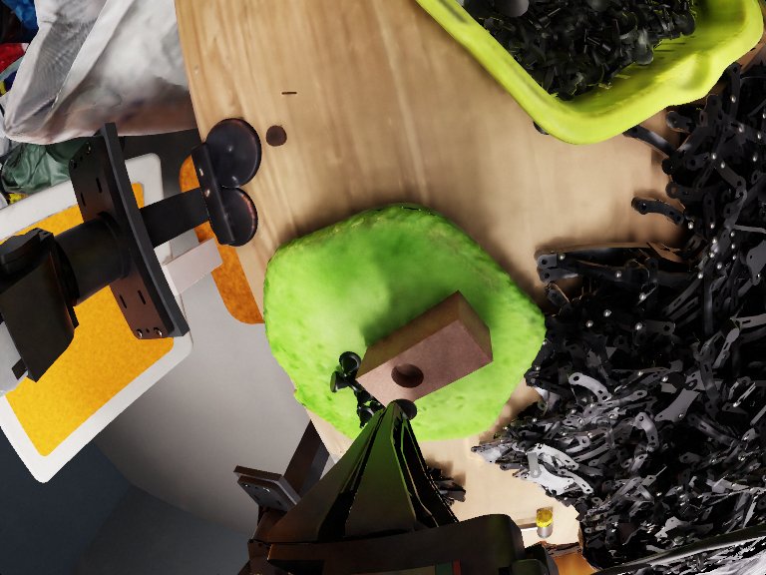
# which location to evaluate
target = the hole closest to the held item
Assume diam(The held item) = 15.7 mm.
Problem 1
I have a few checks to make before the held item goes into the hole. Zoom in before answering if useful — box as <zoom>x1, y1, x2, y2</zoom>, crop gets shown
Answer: <zoom>340, 350, 440, 450</zoom>
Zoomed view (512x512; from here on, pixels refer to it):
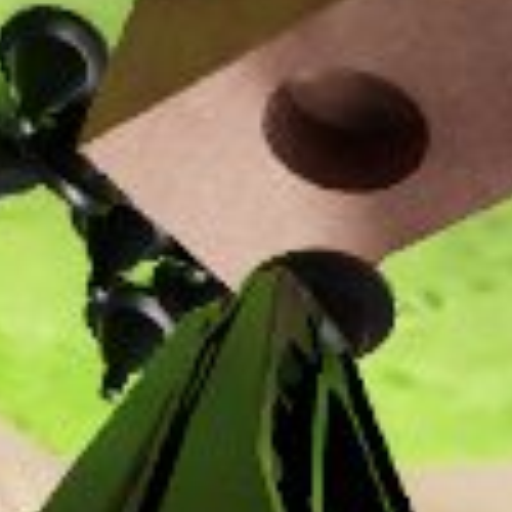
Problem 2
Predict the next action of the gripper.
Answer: Tilt the held item's back end 9° left and 2° away from the camera, pivoting on its leading end. Shift the held item 3.6 mm toward the camera. Then guide it straight in.
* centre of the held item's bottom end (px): (315, 297)
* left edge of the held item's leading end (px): (235, 288)
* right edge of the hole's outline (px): (428, 149)
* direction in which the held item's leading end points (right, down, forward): [0.05, -0.44, 0.90]
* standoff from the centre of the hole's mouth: 20.7 mm
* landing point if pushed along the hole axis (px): (346, 157)
